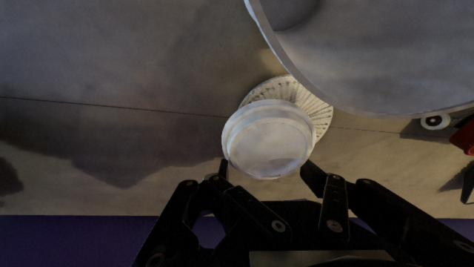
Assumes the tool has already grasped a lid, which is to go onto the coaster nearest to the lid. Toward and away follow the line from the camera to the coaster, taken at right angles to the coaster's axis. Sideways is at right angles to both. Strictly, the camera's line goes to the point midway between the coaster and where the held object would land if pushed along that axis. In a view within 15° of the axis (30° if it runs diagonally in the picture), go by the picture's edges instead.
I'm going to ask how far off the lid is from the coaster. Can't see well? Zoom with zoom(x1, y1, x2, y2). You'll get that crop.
zoom(120, 0, 370, 250)
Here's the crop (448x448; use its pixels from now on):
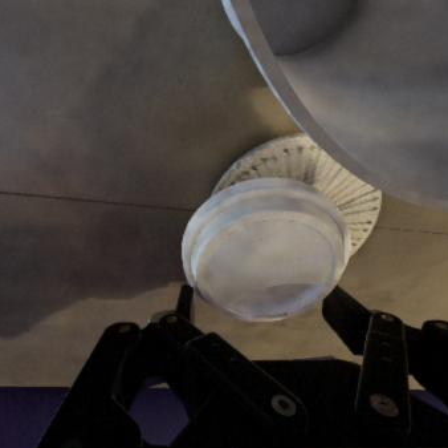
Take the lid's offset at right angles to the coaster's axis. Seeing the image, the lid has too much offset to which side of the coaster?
The left
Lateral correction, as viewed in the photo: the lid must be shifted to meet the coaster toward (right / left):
Right
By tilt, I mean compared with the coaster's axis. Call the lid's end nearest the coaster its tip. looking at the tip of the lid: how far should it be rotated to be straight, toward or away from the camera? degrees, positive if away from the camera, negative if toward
-2°
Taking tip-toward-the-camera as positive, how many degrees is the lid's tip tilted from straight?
-2 degrees
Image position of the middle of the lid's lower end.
(261, 253)
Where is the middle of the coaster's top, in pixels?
(292, 226)
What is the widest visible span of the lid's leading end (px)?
165 px
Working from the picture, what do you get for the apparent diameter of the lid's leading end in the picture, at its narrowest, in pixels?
128 px
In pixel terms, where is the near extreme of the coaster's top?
(261, 148)
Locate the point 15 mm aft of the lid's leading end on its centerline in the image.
(266, 271)
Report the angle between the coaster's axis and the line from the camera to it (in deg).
39°
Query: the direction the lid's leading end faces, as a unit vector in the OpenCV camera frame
[0.00, -0.58, 0.82]
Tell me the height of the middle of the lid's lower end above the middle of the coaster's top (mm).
16 mm
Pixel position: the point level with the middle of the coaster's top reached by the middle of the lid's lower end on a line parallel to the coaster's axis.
(256, 237)
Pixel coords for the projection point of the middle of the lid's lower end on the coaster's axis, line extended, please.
(301, 242)
